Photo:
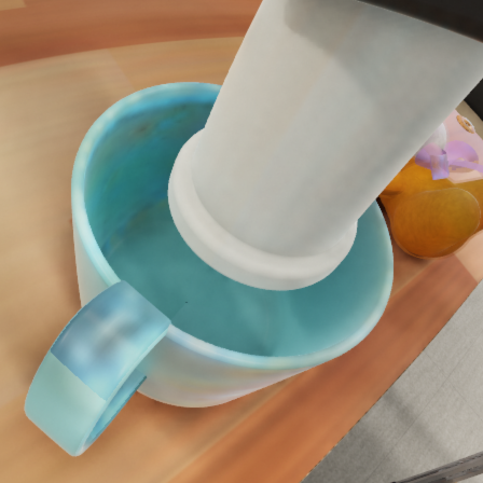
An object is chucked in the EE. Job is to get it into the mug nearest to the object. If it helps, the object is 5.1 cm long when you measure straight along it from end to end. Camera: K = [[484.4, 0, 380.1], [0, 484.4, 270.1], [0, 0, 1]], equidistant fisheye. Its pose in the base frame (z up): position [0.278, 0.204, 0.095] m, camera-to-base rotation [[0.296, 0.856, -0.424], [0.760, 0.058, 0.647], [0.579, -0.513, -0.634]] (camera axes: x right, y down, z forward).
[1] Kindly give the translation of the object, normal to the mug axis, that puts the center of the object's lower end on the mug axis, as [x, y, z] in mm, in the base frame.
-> [-5.0, 0.9, 0.0]

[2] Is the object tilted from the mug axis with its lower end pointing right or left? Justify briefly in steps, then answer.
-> Lower end at (260, 208)
30 mm back along its center line: (358, 54)
If it were straight, that would be at (371, 58)
The difference has a component of 13.1 px left
At about 8.49 px/mm, that's 13.1 / 8.49 = 1.5 mm
Its top leans asin(1.5 / 30) = 3° that way, so its lower end points right
=> Right

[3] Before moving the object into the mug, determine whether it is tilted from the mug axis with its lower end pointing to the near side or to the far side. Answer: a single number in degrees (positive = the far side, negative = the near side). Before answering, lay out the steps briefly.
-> If it were straight, the object would be seen about 47° from end-on
It's seen about 44° from end-on
Its top leans 47 - 44 = 3° to the near side, so its lower end points to the far side
=> 3

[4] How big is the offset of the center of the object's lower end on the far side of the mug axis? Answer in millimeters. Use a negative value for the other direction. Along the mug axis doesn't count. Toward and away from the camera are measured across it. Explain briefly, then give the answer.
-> Lower end at (260, 208), mug at (251, 197)
Gap along the axis ≈ 3.5 mm
Pushed straight in, it lands at (251, 221)
Its miss has a component of 20.0 px to the near side
Scale that way ≈ 4.31 px/mm
Offset = 20.0 / 4.31 = 4.6 mm
=> -4.6

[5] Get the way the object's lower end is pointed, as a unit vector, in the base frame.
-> [-0.01, 0.07, -1.00]

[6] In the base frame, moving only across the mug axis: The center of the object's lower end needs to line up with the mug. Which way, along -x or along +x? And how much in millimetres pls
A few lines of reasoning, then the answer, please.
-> Move right ≈ -2.1 mm, along [0.57, 0.82, 0.00]
Move to the far side ≈ 4.6 mm, along [-0.82, 0.57, 0.00]
x: -2.1 × 0.57 + 4.6 × -0.82 = -5.0 mm
=> -x, 5.0 mm

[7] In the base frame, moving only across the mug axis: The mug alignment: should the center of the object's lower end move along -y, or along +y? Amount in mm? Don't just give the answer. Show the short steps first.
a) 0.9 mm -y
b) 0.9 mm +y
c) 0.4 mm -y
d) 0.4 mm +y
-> Move right ≈ -2.1 mm, along [0.57, 0.82, 0.00]
Move to the far side ≈ 4.6 mm, along [-0.82, 0.57, 0.00]
y: -2.1 × 0.82 + 4.6 × 0.57 = 0.9 mm
=> b
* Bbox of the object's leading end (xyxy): [166, 138, 344, 293]
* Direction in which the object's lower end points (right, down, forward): [-0.53, 0.51, 0.68]
